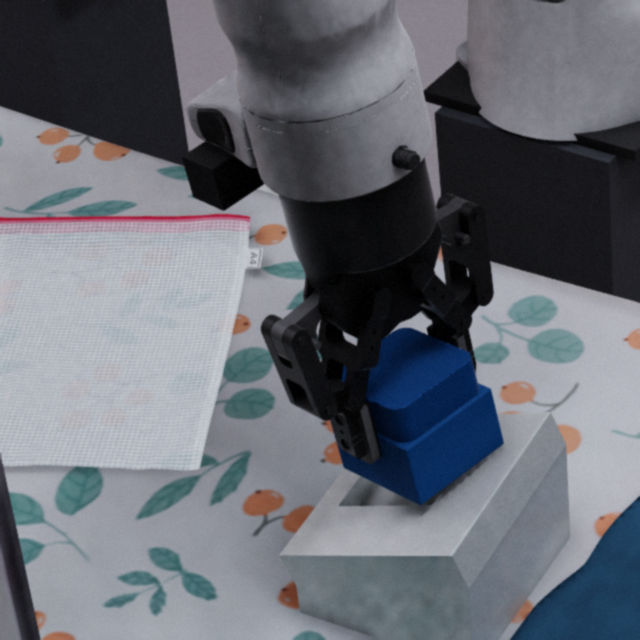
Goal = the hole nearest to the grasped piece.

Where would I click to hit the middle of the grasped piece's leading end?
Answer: (423, 456)
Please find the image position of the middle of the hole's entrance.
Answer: (412, 467)
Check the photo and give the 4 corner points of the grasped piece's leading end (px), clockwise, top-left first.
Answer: (342, 468), (426, 408), (505, 444), (420, 507)
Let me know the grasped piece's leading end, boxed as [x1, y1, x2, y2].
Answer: [342, 408, 505, 507]
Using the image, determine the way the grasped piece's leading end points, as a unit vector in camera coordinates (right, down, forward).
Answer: [0.23, 0.82, 0.52]
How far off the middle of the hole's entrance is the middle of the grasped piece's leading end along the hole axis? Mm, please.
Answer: 9 mm
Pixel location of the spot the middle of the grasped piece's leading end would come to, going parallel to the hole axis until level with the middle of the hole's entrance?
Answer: (430, 469)
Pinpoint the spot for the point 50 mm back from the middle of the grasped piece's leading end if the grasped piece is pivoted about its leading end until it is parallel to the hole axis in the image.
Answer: (385, 382)
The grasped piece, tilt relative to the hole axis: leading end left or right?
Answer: Left
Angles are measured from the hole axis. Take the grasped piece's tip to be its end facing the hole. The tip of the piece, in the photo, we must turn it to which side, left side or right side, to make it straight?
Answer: right
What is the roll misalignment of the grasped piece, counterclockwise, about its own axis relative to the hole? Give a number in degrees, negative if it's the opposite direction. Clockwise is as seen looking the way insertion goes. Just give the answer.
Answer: -18
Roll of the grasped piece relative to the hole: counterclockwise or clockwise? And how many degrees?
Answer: Clockwise, 18 degrees
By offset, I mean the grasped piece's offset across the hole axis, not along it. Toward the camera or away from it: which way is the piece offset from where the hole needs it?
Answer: Toward
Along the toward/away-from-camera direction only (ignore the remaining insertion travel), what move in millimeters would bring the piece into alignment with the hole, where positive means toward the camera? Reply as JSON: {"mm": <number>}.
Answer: {"mm": -11}
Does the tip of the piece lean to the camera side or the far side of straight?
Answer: It leans to the far side, by 6°.
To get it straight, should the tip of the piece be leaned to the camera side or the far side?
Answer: Lean it 6° to the camera side.
